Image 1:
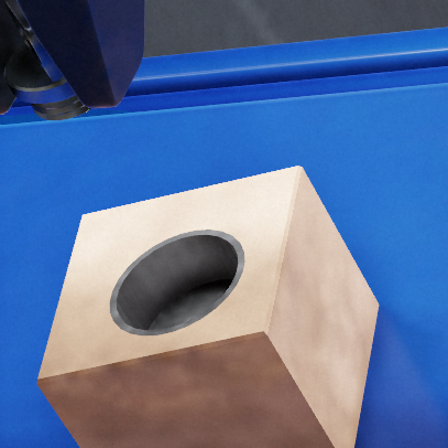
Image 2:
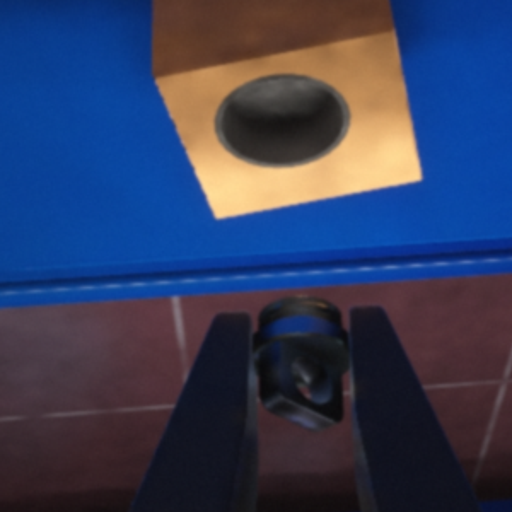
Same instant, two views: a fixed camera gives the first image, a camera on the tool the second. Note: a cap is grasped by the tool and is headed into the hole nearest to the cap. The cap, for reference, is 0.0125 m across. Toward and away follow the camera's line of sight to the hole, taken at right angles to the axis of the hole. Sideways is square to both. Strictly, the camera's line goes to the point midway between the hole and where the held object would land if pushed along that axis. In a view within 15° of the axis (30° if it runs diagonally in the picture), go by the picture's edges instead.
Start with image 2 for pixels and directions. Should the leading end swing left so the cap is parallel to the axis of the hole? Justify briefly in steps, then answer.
Leading end at [300, 317]
10 mm back along its center line: [301, 390]
If it were straight, that would be at [306, 389]
The difference has a component of 5.0 px left
At about 8.65 px/mm, that's 5.0 / 8.65 = 0.6 mm
Its tail end leans asin(0.6 / 10) = 3° that way, so its leading end points right
Answer: yes
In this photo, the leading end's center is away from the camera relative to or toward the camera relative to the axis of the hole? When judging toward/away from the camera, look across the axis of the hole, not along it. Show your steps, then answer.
Image 2: leading end at [300, 317], hole at [282, 123]
Image 1: leading end at [73, 93], hole at [177, 282]
Let g be the gap along the axis, d the offset away from image 2's camera, and s the offset to the right in image 2
s ≈ -0.1 mm
In image 2 it looks 23.6 mm out along the axis: 0.73 g + 0.69 d = 23.6
In image 1 it looks 1.2 mm across the axis (right is positive): 0.63 d - 0.78 s = 1.2
Solving: g = 30.6 mm, d = 1.8 mm
Answer: away
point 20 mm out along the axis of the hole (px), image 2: [293, 238]
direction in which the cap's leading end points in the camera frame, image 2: [-0.05, -0.79, 0.61]
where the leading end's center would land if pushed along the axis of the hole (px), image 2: [283, 132]
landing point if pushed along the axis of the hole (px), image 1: [181, 271]
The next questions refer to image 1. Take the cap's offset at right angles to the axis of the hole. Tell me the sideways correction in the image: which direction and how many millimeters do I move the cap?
Left, 1.2 mm
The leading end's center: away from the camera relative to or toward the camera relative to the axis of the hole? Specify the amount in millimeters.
away, 1.5 mm
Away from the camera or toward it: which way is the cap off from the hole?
away
